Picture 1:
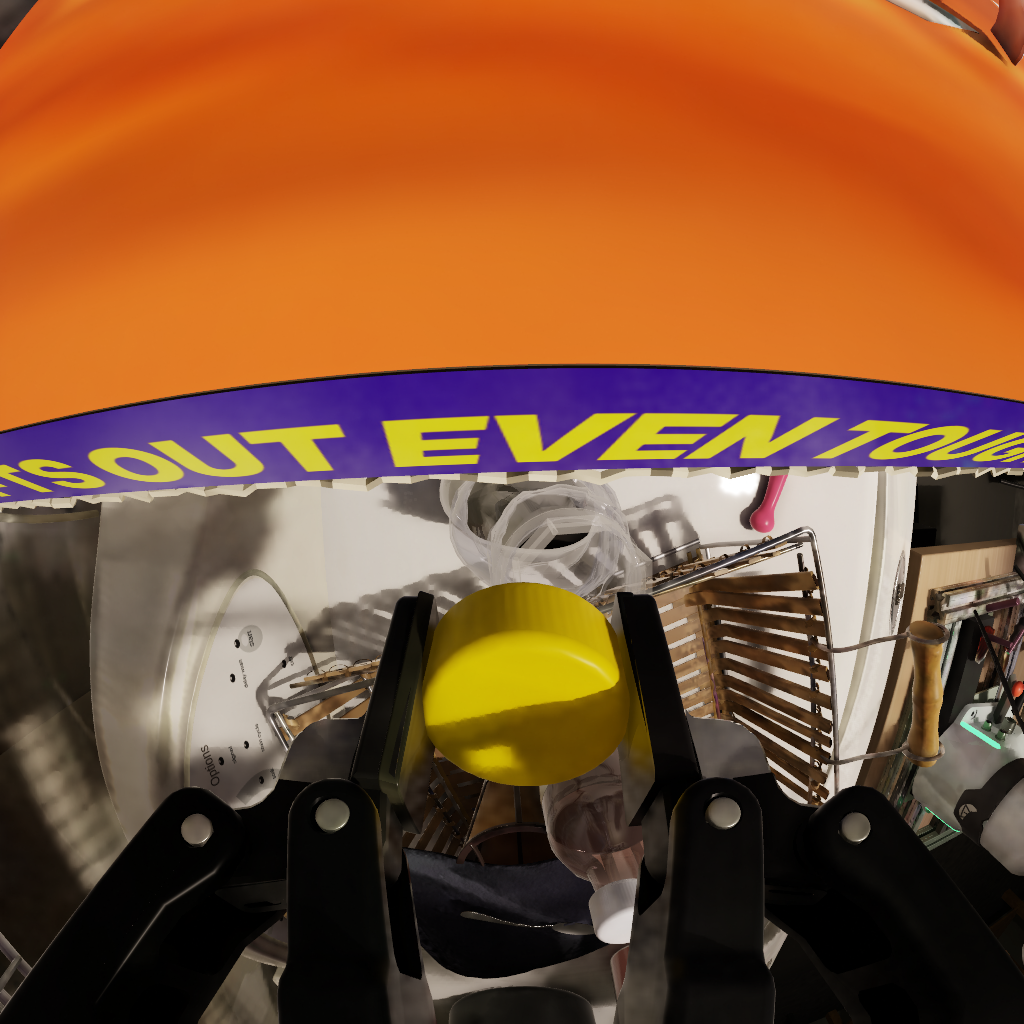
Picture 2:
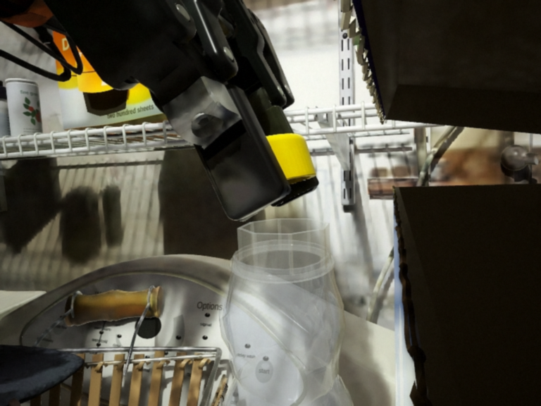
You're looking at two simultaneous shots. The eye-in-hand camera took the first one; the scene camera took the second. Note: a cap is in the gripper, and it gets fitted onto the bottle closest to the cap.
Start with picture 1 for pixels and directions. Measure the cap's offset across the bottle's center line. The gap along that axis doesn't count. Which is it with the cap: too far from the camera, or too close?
Too far from the camera, 5.3 mm.

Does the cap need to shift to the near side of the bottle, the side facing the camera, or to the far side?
near

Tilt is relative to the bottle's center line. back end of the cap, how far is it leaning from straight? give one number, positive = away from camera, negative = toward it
+12°

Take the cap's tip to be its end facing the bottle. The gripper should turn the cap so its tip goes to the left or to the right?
So the tip goes to the left.

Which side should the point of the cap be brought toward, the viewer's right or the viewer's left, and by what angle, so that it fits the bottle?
The viewer's left, 7°

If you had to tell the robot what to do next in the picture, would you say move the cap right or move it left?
I'd say move it right.

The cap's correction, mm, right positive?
14.9 mm
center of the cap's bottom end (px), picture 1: (525, 663)
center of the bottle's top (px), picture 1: (585, 594)
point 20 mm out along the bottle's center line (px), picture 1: (605, 631)
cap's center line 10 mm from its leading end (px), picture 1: (525, 700)
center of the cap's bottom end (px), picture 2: (269, 187)
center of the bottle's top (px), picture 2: (283, 225)
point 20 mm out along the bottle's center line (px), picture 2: (281, 164)
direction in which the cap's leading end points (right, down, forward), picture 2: [0.25, 0.97, -0.03]
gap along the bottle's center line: 11.4 mm
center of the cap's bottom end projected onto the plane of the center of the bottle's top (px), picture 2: (270, 218)
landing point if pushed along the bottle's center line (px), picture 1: (522, 640)
